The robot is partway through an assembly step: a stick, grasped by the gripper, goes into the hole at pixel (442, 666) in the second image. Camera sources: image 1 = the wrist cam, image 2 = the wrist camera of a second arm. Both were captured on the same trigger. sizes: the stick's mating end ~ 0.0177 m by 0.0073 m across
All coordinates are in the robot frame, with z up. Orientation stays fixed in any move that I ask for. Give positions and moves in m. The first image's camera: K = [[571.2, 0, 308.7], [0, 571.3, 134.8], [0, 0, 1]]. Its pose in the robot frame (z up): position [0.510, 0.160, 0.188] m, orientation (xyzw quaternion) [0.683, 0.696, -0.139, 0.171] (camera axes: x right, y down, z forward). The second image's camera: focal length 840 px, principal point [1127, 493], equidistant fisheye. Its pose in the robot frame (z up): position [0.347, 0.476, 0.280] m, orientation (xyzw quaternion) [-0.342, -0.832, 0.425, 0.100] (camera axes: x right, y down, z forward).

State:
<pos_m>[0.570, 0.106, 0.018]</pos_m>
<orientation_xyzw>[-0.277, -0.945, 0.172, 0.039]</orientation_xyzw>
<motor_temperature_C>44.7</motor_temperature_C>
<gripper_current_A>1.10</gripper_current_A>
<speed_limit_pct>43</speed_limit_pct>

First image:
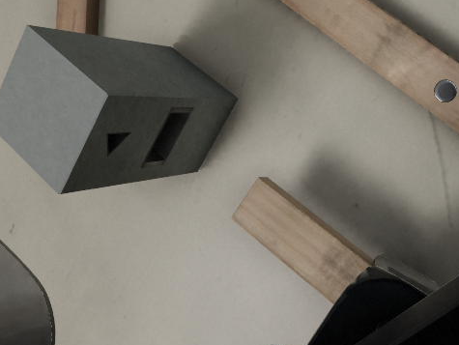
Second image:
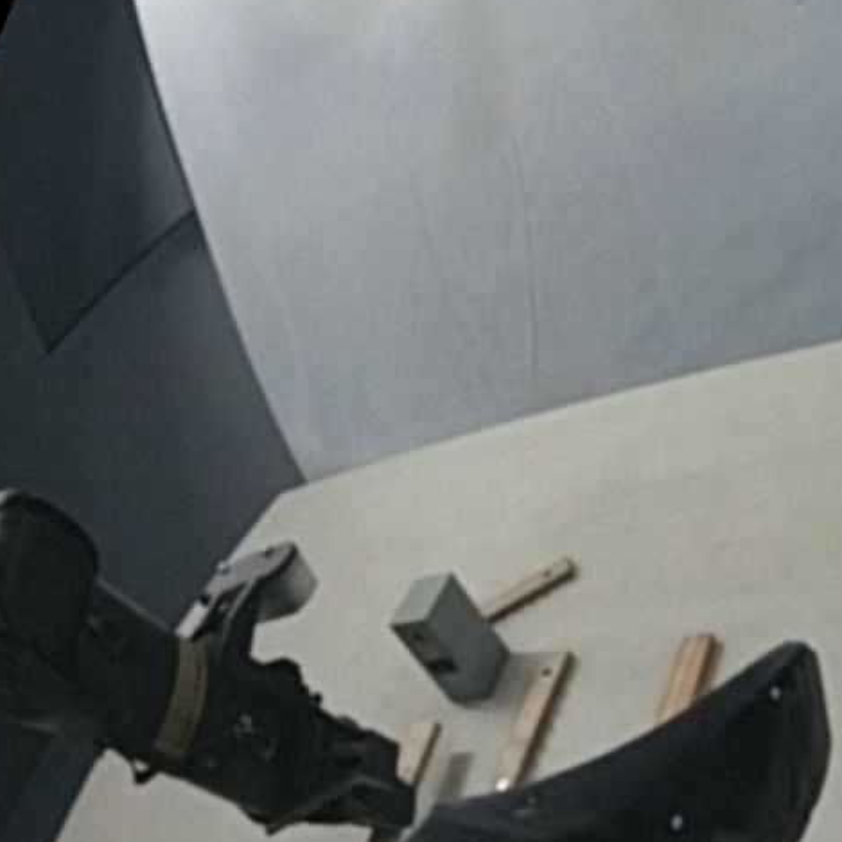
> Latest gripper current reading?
1.10 A
